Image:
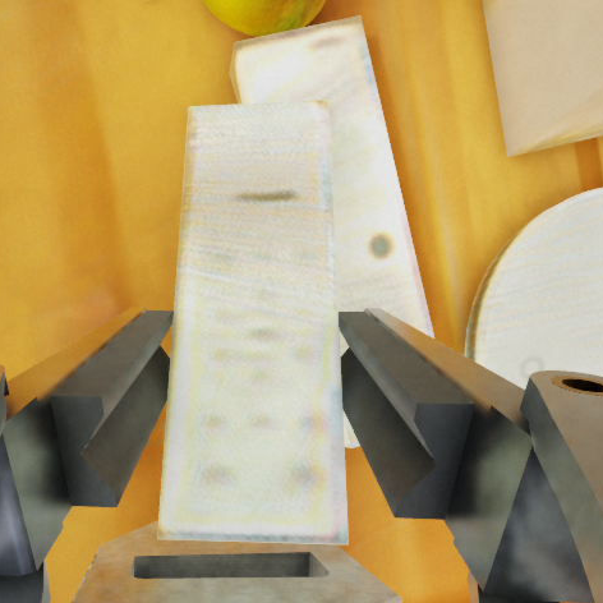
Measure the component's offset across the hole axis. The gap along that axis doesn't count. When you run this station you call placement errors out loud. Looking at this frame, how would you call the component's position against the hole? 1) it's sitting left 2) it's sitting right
2

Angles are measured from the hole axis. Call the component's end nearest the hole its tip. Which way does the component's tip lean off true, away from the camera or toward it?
Toward

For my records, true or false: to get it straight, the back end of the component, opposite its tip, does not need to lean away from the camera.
True
